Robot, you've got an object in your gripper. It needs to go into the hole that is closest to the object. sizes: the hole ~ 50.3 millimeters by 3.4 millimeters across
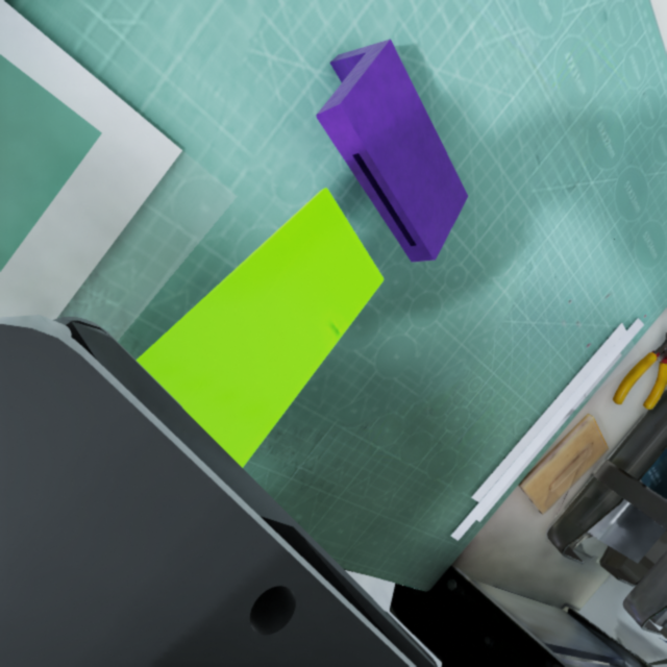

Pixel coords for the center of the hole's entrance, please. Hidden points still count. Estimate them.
[386, 203]
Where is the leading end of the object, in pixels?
[355, 236]
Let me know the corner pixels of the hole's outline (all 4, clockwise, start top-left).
[352, 155], [358, 152], [416, 245], [410, 246]
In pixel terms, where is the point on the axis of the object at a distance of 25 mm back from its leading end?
[326, 268]
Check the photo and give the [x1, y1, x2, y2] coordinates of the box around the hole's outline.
[352, 152, 416, 246]
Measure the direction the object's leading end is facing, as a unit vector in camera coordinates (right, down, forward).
[0.51, -0.66, 0.55]
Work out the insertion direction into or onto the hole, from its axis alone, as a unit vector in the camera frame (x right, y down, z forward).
[0.47, -0.79, 0.39]
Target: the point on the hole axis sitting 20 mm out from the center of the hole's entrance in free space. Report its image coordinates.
[366, 236]
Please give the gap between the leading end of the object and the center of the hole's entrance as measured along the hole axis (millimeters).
11.6
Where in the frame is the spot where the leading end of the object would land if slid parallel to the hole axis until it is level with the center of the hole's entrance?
[366, 218]
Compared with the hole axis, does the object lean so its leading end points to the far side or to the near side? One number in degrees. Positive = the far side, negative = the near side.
10
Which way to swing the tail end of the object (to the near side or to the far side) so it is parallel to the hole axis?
far side
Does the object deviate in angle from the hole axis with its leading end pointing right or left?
right
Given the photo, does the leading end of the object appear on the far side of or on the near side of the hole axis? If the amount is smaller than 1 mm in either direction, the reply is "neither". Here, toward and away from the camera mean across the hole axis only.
far side
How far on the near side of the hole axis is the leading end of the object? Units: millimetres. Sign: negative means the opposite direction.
-15.8
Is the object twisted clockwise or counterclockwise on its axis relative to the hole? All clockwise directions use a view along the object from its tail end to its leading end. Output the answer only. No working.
counterclockwise
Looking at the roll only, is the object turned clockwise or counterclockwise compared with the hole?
counterclockwise
